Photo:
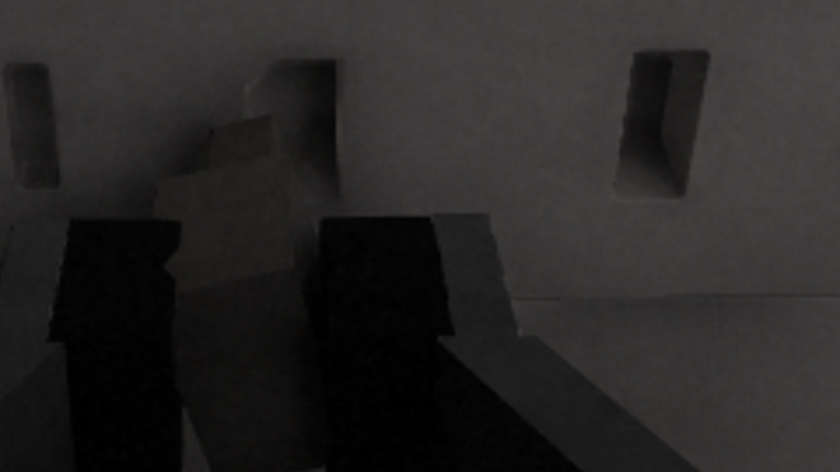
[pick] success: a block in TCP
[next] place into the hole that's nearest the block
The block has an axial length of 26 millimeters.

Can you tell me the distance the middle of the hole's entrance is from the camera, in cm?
14.5 cm
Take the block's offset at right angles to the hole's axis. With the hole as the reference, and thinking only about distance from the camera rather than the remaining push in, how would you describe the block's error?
Further from the camera than the target
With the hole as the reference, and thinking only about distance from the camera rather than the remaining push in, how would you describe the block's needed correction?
Closer to the camera
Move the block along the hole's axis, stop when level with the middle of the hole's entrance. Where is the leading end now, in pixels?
(255, 143)
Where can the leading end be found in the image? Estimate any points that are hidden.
(254, 191)
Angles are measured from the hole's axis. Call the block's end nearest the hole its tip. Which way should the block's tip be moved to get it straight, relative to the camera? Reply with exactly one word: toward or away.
toward
